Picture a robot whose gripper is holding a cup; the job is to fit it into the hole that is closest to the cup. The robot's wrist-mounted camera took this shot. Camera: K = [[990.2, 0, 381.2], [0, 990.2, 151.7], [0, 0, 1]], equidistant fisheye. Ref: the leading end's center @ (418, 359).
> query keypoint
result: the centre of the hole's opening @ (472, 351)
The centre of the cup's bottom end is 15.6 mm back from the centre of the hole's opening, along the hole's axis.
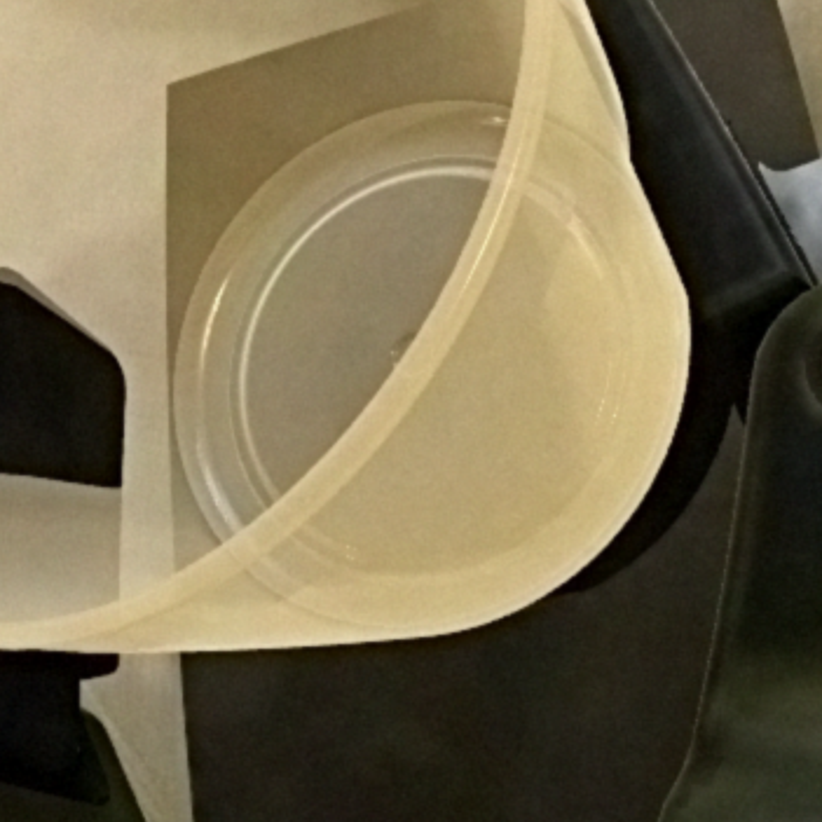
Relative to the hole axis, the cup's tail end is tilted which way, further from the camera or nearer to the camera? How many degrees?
Further, 4°
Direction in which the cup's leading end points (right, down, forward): [0.43, 0.43, 0.79]
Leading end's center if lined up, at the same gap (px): (425, 329)

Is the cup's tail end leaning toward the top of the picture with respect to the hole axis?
Yes

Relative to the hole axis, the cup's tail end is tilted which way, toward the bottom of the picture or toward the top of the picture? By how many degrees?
Up, 6°

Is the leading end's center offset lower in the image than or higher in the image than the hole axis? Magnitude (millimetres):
Lower, 3.3 mm

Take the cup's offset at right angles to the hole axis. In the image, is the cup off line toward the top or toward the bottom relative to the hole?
Toward the bottom
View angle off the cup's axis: 28°
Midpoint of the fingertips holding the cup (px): (297, 167)
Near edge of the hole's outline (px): (719, 447)
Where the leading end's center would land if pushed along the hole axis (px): (466, 377)
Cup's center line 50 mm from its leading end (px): (128, 163)
